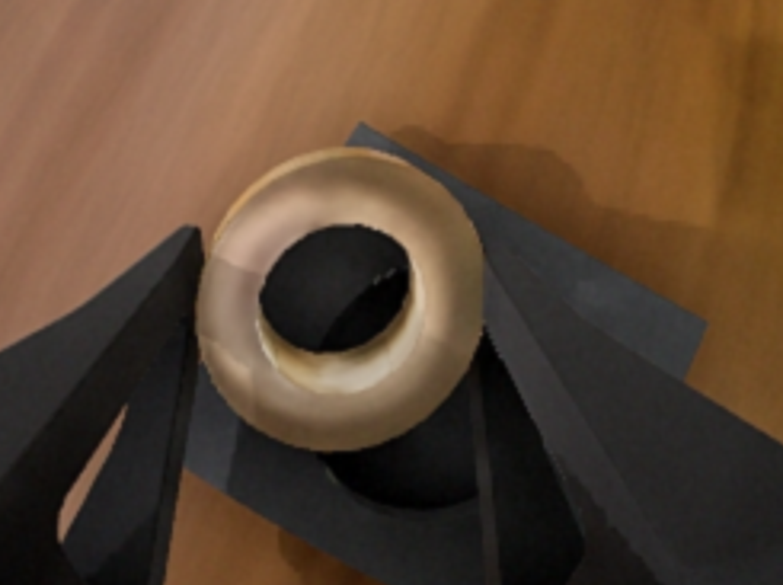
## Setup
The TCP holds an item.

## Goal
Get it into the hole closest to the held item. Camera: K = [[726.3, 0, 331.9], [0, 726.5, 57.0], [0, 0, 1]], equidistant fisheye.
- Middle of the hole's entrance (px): (443, 388)
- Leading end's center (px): (332, 281)
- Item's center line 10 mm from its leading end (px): (331, 296)
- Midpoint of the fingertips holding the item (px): (335, 259)
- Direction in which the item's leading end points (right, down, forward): [0.03, 0.07, 1.00]
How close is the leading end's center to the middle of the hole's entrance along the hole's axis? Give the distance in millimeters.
Hard to tell when looking along the axis: roughly 8 to 22 mm. A side view would settle it.
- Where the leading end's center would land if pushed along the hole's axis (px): (330, 288)
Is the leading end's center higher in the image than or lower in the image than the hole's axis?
Higher
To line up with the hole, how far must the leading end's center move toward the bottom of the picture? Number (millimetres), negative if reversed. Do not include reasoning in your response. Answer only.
18.9
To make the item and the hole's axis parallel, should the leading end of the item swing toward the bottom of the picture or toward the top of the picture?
Down
